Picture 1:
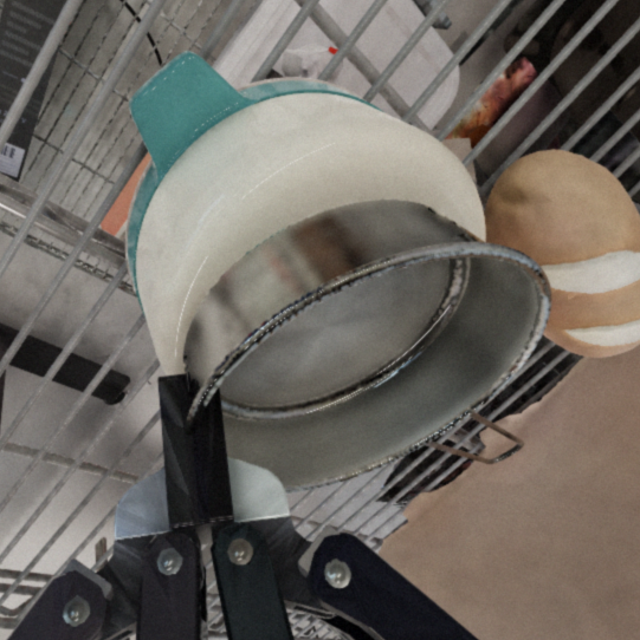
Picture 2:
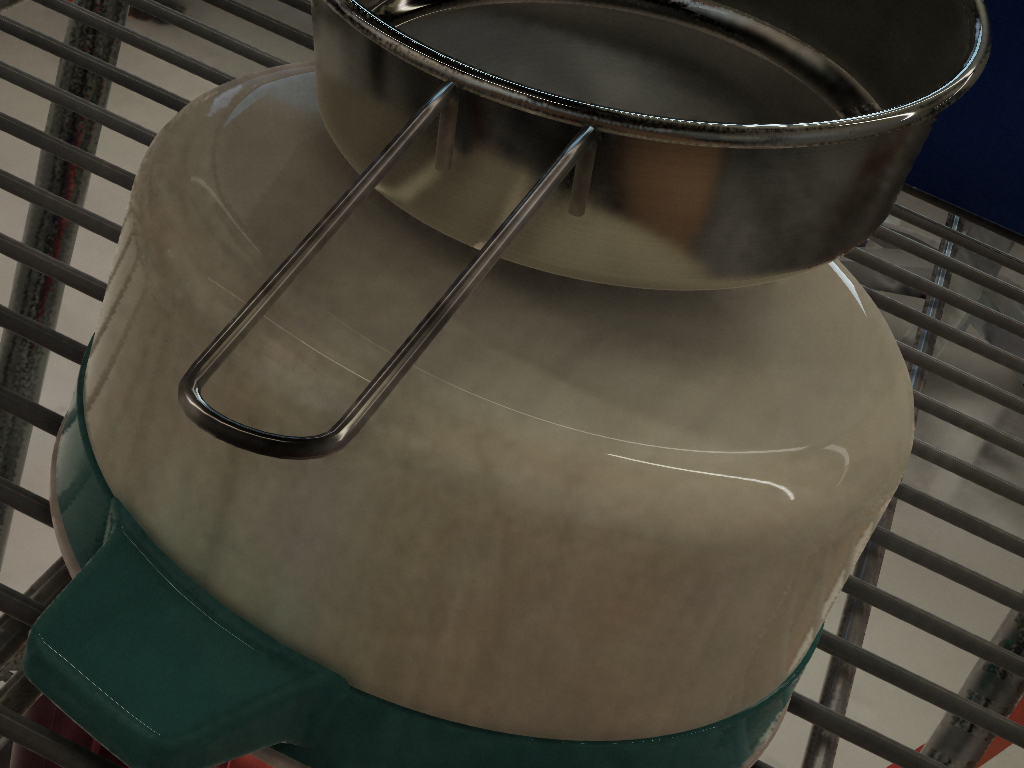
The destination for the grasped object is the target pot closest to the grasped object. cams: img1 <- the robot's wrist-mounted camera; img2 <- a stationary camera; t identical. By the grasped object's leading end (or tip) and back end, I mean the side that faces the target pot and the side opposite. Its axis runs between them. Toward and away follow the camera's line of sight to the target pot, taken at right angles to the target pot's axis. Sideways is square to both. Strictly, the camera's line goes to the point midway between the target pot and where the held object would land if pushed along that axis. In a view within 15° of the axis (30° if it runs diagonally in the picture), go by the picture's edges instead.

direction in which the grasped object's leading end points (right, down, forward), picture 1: [-0.29, -0.72, 0.63]
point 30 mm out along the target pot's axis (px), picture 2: (630, 54)
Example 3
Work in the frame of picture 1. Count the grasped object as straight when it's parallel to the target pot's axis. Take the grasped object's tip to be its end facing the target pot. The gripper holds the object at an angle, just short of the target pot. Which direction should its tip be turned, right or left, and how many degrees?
Left, 6 degrees
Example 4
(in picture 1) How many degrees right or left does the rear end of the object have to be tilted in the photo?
6° right.
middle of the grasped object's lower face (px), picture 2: (607, 129)
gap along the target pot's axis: 12.8 mm
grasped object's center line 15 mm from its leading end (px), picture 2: (625, 39)
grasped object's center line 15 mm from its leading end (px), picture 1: (346, 360)
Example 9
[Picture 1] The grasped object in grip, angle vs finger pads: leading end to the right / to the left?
left
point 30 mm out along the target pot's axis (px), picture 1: (382, 372)
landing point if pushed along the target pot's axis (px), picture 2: (578, 201)
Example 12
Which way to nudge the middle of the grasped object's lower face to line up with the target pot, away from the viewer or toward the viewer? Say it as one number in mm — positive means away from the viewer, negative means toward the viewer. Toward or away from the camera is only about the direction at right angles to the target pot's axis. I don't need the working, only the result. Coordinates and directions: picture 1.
13.2
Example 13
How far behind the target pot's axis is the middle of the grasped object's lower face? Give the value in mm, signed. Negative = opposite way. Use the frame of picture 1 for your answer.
-13.2
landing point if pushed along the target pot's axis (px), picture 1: (306, 300)
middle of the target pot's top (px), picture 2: (558, 235)
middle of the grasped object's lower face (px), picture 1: (323, 323)
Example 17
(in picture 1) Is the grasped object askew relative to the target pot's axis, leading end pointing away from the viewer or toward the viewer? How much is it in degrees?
10° toward
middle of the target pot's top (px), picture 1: (335, 315)
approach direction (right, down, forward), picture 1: [-0.27, -0.57, 0.77]
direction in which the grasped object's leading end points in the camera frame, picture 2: [-0.15, 0.78, 0.61]
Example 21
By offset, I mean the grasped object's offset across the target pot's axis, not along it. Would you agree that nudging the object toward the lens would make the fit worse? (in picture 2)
No
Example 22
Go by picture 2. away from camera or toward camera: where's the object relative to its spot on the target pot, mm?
away from camera, 13.8 mm
